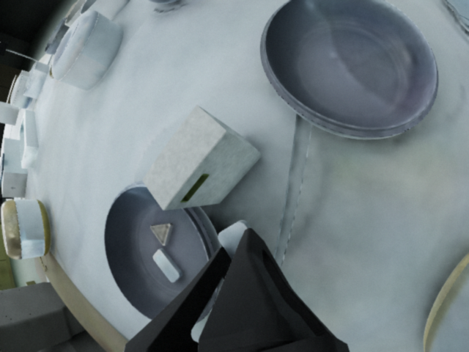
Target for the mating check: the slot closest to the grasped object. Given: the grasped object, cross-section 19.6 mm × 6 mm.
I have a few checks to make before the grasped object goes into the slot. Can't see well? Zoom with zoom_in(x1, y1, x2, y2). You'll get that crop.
zoom_in(140, 160, 250, 270)
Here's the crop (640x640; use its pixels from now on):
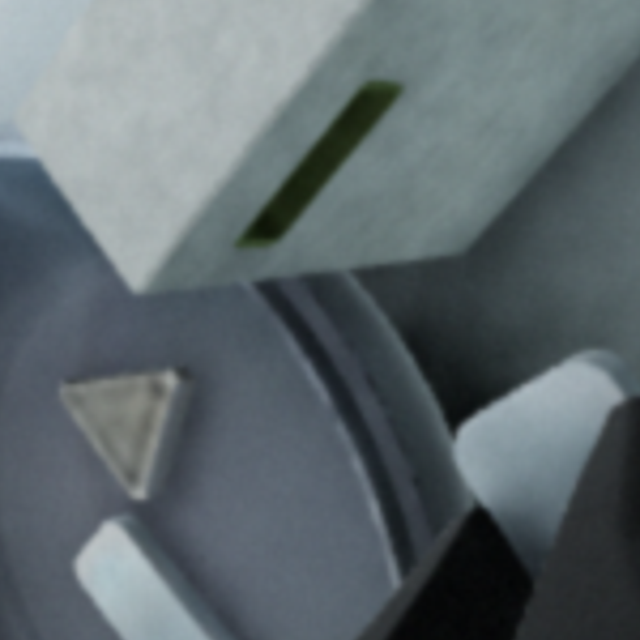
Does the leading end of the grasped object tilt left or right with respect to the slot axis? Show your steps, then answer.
Leading end at x=523, y=387
10 mm back along its center line: x=576, y=472
If it were straight, that would be at x=591, y=461
The difference has a component of 18.6 px left
At about 10.19 px/mm, that's 18.6 / 10.19 = 1.8 mm
Its rear end leans asin(1.8 / 10) = 10° that way, so its leading end points right
=> right
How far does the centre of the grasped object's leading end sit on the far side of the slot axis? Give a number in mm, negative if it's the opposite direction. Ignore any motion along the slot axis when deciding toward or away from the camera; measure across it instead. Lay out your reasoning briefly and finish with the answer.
Leading end at x=523, y=387, slot at x=318, y=167
Gap along the axis ≈ 29.9 mm
Pushed straight in, it lands at x=334, y=176
Its miss has a component of 17.3 px farther from the camera
Scale that way ≈ 3.69 px/mm
Offset = 17.3 / 3.69 = 4.7 mm
=> 4.7
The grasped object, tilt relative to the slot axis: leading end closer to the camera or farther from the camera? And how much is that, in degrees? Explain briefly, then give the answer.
If it were straight, the grasped object would be seen about 81° from end-on
It's seen about 92° from end-on
Its rear end leans 92 - 81 = 11° farther from the camera, so its leading end points closer to the camera
=> closer, 11 degrees
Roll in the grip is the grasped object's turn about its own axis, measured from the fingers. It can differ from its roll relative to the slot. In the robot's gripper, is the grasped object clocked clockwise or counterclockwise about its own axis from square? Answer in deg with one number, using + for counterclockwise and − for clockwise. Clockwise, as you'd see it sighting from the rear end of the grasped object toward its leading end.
1
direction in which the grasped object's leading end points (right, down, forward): [-0.53, -0.83, 0.16]
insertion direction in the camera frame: [-0.67, -0.67, 0.31]
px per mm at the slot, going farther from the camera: 3.8
